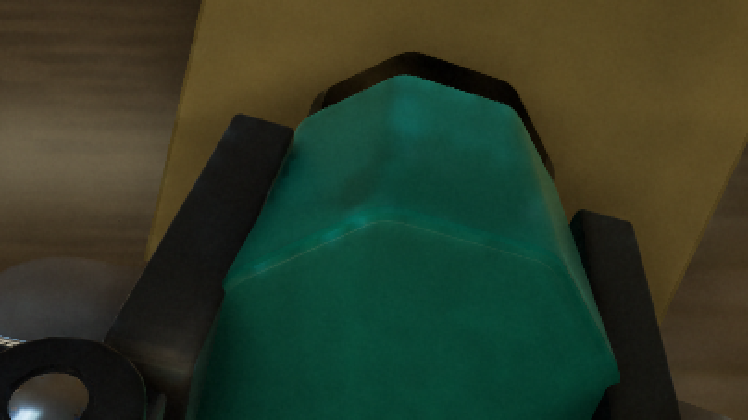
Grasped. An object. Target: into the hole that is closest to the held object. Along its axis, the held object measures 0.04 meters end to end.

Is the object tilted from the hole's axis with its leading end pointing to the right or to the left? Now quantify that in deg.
4° left

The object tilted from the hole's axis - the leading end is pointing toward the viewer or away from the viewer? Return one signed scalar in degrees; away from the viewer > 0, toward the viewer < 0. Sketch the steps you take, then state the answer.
Leading end at (416, 205)
30 mm back along its center line: (407, 336)
If it were straight, that would be at (391, 309)
The difference has a component of 23.7 px away from the viewer
At about 8.47 px/mm, that's 23.7 / 8.47 = 2.8 mm
Its rear end leans asin(2.8 / 30) = 5° that way, so its leading end points toward the viewer
Answer: -5

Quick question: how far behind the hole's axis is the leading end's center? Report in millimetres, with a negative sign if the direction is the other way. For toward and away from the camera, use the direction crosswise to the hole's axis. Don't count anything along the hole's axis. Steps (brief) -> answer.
Leading end at (416, 205), hole at (420, 180)
Gap along the axis ≈ 9.0 mm
Pushed straight in, it lands at (421, 184)
Its miss has a component of 3.1 px away from the viewer
Scale that way ≈ 6.1 px/mm
Offset = 3.1 / 6.1 = 0.5 mm
Answer: 0.5
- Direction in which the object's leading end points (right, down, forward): [-0.01, -0.40, 0.92]
